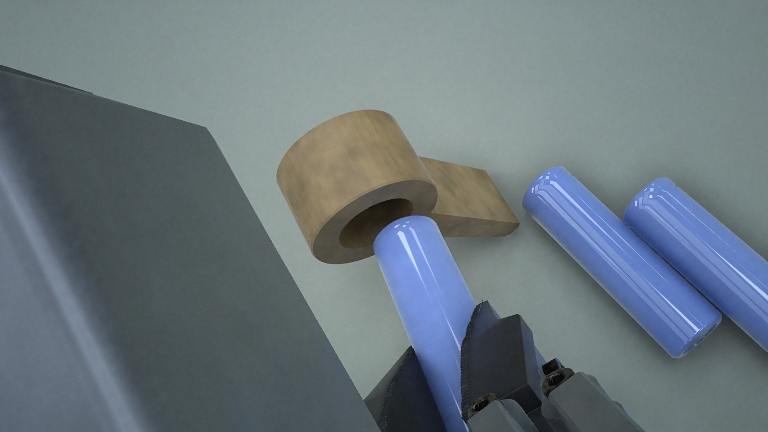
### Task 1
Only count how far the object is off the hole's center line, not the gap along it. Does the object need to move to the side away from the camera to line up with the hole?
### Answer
No
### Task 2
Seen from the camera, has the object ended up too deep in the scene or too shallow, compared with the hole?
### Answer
Too deep
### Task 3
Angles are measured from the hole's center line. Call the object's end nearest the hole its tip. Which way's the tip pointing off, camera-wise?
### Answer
Away from the camera.
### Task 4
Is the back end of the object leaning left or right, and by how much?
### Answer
Left, 4°
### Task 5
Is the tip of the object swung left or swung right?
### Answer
It's swung right.
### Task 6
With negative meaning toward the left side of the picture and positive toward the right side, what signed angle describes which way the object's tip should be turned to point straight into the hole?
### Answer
-4°
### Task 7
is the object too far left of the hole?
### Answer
no
